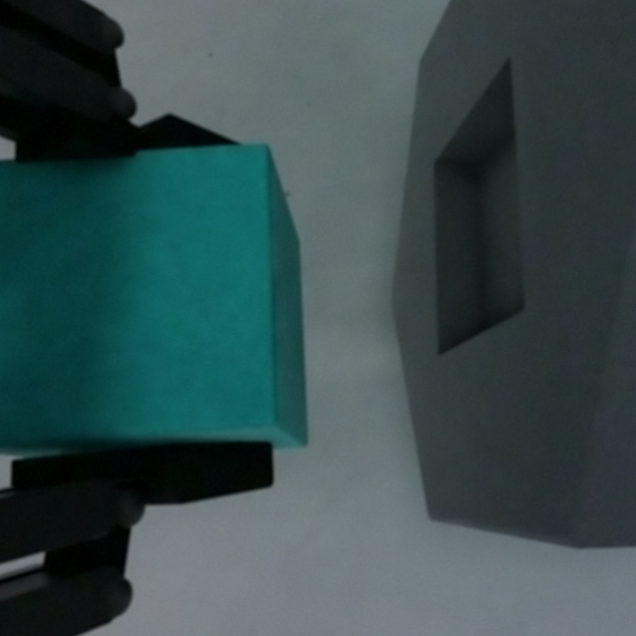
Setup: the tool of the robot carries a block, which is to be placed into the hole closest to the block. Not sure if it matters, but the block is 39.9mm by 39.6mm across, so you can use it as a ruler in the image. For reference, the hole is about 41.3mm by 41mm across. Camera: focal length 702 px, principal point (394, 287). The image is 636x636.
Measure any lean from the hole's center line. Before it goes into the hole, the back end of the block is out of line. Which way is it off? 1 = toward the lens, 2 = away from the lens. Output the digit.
2
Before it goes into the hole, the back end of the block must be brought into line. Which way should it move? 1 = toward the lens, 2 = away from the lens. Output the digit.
1
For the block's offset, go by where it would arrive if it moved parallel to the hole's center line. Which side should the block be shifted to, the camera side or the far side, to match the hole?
The far side, 5 mm.
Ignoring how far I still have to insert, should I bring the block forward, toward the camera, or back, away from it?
I should bring it back.
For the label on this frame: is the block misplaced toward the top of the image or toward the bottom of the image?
Bottom
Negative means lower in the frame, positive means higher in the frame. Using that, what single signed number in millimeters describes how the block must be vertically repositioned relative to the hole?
+17 mm
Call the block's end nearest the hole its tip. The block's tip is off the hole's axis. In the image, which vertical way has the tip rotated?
Up
